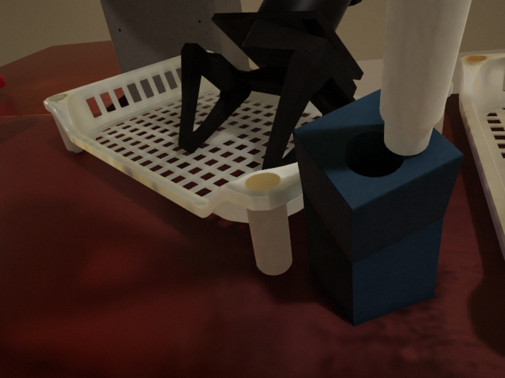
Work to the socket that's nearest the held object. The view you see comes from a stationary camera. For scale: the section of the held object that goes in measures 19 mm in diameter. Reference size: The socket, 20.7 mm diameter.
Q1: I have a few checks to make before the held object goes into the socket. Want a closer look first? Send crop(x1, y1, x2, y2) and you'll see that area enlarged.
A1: crop(235, 0, 505, 270)
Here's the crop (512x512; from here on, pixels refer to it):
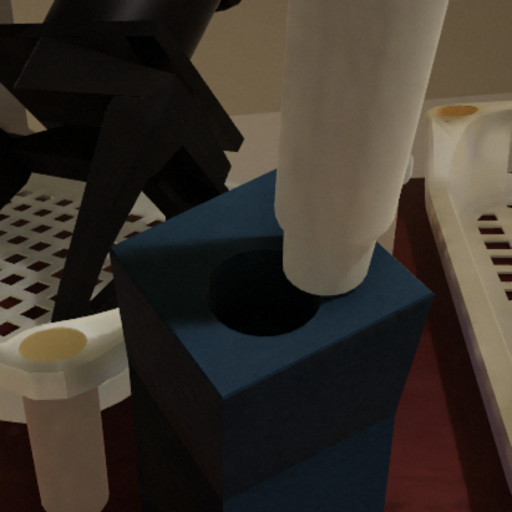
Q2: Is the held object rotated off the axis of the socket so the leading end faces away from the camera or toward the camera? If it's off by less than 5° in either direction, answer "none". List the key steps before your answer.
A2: If it were straight, the held object would be seen about 42° from end-on
It's seen about 41° from end-on
Its back end leans 42 - 41 = 1° toward the camera, so its leading end points away from the camera
Answer: none
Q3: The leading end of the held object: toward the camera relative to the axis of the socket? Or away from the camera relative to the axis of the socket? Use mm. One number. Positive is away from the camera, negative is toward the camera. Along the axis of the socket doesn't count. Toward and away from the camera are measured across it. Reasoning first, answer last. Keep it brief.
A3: Leading end at [324, 264], socket at [263, 291]
Gap along the axis ≈ 1.3 mm
Pushed straight in, it lands at [324, 268]
Its miss has a component of 26.3 px away from the camera
Scale that way ≈ 4.14 px/mm
Offset = 26.3 / 4.14 = 6.4 mm
Answer: +6.4
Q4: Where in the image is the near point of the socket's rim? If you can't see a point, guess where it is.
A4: [257, 336]
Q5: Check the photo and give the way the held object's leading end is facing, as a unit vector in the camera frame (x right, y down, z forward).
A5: [0.20, 0.56, 0.80]
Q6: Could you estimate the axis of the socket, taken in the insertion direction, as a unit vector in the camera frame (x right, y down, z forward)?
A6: [0.20, 0.57, 0.79]
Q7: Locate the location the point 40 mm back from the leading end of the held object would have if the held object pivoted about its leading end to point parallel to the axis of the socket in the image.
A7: [352, 76]
